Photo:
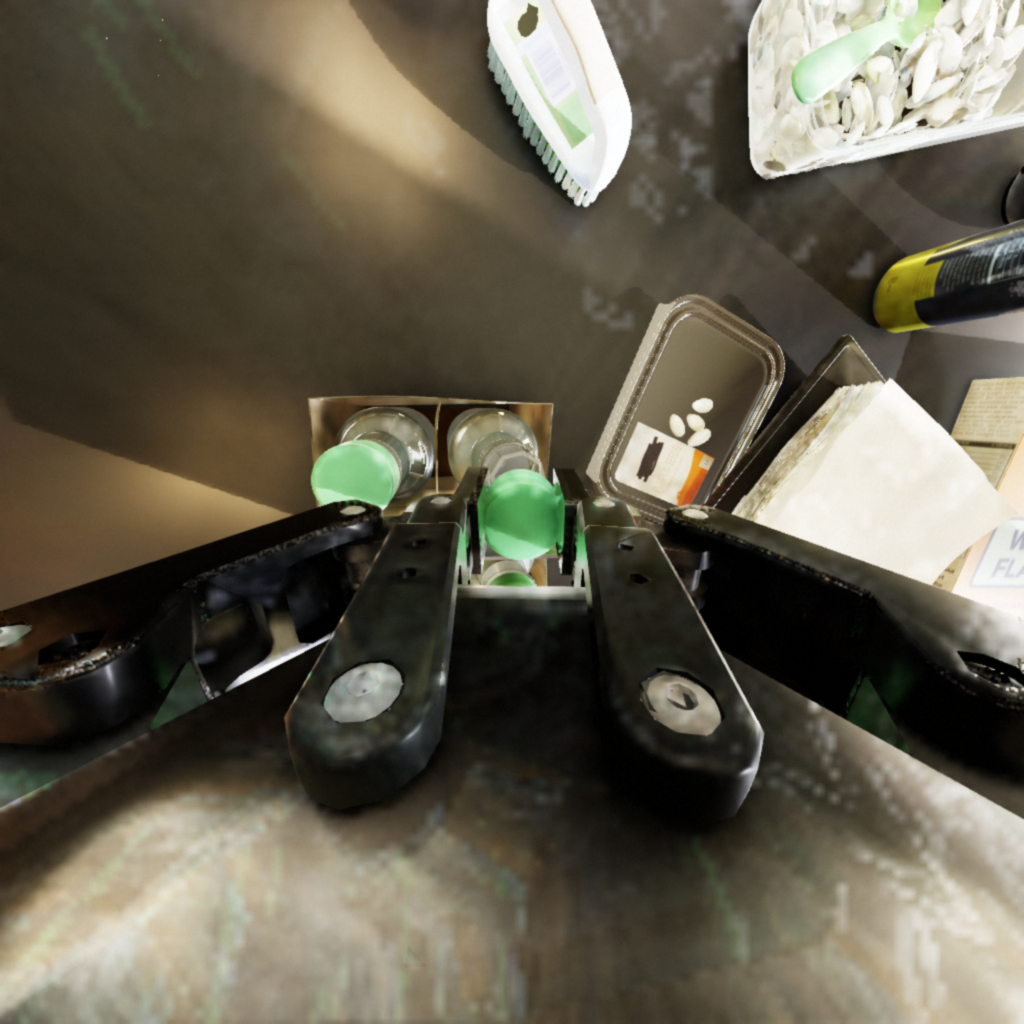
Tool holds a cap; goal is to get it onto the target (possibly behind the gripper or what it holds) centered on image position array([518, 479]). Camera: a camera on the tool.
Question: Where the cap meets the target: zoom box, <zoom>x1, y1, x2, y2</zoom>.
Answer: <zoom>440, 360, 620, 540</zoom>
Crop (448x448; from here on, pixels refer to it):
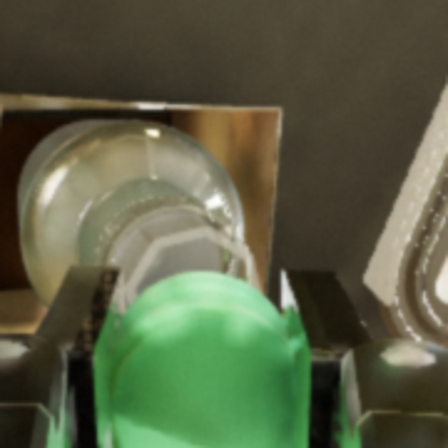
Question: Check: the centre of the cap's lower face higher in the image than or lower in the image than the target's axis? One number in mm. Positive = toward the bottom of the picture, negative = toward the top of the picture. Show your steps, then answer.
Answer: Leading end at [201, 358], target at [195, 297]
Gap along the axis ≈ 5.2 mm
Pushed straight on, it lands at [193, 349]
Its miss has a component of 51.8 px toward the bottom of the picture
Scale that way ≈ 6.77 px/mm
Offset = 51.8 / 6.77 = 7.7 mm
Final answer: +7.7
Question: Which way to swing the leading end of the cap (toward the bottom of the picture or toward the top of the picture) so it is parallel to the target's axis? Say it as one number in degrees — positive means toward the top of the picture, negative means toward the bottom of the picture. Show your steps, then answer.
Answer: Leading end at [201, 358]
10 mm back along its center line: [201, 384]
If it were straight, that would be at [216, 378]
The difference has a component of 6.2 px toward the bottom of the picture
At about 7.4 px/mm, that's 6.2 / 7.4 = 0.8 mm
Its back end leans asin(0.8 / 10) = 5° that way, so its leading end points toward the top of the picture
Final answer: -5
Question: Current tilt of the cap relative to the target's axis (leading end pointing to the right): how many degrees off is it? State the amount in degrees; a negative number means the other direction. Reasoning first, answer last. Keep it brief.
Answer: Leading end at [201, 358]
10 mm back along its center line: [201, 384]
If it were straight, that would be at [216, 378]
The difference has a component of 14.3 px to the left
At about 7.56 px/mm, that's 14.3 / 7.56 = 1.9 mm
Its back end leans asin(1.9 / 10) = 11° that way, so its leading end points to the right
Final answer: +11
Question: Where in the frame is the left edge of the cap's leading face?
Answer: [111, 356]
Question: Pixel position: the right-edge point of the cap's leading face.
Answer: [291, 360]
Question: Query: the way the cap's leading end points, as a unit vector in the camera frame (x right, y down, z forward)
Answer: [0.01, -0.36, 0.93]
